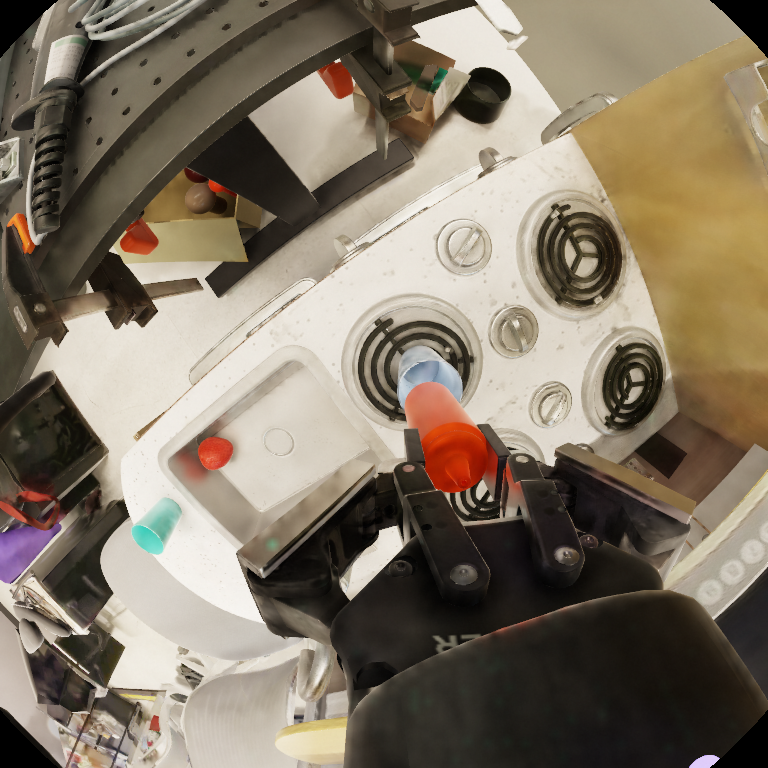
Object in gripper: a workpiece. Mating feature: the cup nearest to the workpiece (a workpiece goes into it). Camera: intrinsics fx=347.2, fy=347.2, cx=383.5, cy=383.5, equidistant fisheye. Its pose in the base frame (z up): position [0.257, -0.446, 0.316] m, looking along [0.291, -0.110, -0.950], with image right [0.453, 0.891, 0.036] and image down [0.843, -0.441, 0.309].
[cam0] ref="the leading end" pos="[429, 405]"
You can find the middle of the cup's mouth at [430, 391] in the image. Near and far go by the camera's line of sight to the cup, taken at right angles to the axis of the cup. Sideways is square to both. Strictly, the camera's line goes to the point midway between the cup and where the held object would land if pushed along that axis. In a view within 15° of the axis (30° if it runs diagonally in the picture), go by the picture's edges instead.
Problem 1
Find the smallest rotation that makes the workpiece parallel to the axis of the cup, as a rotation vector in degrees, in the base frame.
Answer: [1, 5, 0]
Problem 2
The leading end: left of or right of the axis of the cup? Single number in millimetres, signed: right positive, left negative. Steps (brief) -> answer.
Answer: Leading end at [429, 405], cup at [430, 391]
Gap along the axis ≈ 21.5 mm
Pushed straight in, it lands at [424, 394]
Its miss has a component of 6.7 px left
Scale that way ≈ 1.38 px/mm
Offset = 6.7 / 1.38 = 4.9 mm
Answer: -4.9
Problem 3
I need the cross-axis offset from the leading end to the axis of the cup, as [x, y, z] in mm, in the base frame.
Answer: [-0.1, 4.9, 0.0]
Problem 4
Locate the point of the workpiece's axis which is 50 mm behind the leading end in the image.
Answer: [441, 432]
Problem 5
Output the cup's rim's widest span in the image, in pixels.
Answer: 63 px
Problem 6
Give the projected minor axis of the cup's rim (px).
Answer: 59 px
